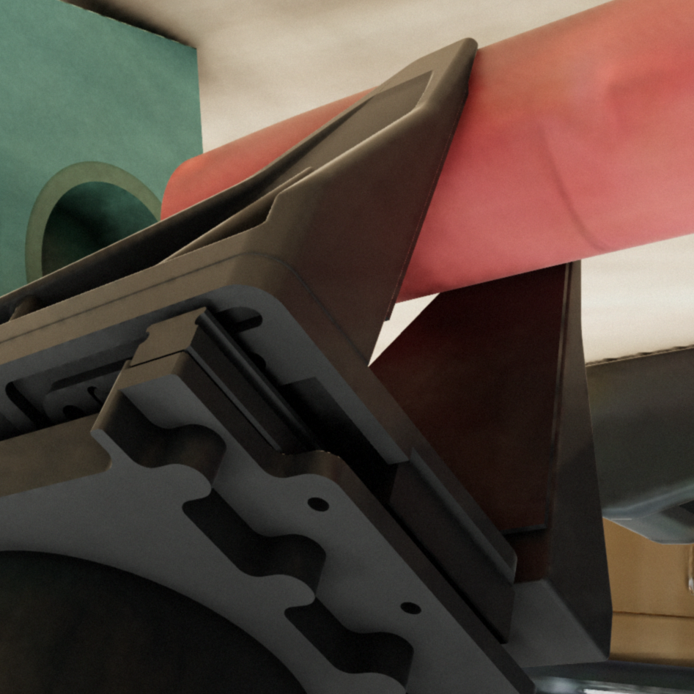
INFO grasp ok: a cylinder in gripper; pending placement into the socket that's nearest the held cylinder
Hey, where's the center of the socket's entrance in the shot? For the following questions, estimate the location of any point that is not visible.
(114, 277)
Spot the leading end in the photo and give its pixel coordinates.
(220, 248)
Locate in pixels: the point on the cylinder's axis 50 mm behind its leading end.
(432, 184)
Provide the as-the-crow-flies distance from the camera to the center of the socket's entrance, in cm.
25.7 cm
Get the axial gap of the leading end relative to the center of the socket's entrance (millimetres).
34.2 mm
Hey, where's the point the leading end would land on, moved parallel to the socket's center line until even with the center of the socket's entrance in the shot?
(108, 276)
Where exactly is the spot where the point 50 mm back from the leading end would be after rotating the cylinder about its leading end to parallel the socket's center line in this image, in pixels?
(428, 196)
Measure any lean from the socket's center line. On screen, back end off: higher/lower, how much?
Higher, 2°
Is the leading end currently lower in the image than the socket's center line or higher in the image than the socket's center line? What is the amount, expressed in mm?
Higher, 0.5 mm
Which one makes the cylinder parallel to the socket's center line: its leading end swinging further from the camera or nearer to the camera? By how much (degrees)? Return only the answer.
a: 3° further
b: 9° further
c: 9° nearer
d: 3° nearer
a
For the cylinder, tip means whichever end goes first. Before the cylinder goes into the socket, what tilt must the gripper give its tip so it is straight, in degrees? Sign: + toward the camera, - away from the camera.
-3°
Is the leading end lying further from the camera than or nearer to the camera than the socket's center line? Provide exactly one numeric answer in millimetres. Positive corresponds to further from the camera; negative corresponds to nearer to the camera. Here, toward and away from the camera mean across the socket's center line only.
-1.7
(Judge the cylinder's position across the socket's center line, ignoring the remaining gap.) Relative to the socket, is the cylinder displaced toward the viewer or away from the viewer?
Toward the viewer
